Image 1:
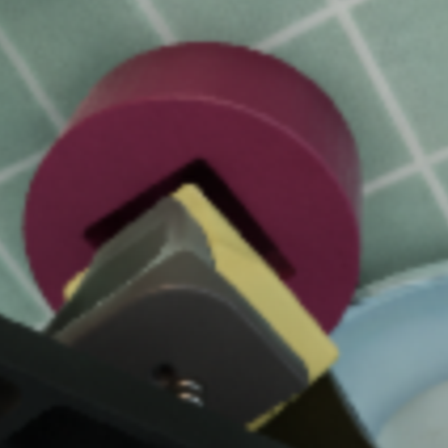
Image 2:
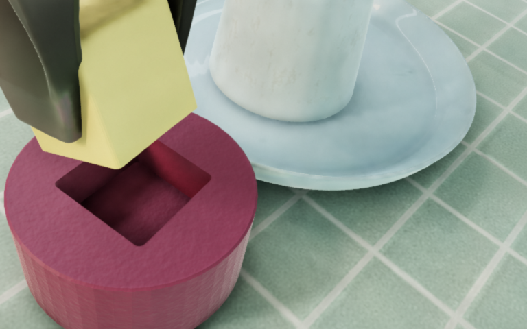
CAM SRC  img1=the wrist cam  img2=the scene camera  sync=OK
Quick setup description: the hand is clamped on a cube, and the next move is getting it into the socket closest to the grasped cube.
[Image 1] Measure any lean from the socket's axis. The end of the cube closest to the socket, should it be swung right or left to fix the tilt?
It should be swung right.
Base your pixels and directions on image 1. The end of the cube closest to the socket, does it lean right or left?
It leans left.
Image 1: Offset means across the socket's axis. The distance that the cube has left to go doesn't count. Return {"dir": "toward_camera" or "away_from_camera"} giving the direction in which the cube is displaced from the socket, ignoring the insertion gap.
{"dir": "toward_camera"}
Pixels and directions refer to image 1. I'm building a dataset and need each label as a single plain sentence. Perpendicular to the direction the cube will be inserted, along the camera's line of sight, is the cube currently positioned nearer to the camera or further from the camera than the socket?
It is positioned nearer to the camera.
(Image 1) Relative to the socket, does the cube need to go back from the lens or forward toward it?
Back from the lens, 4.5 mm.
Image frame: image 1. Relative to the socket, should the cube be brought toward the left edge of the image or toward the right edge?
It should be brought toward the left edge.
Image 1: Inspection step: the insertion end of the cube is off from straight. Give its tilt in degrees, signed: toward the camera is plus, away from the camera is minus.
-21°
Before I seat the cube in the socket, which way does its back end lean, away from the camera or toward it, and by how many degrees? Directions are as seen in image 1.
Toward the camera, by 21 degrees.
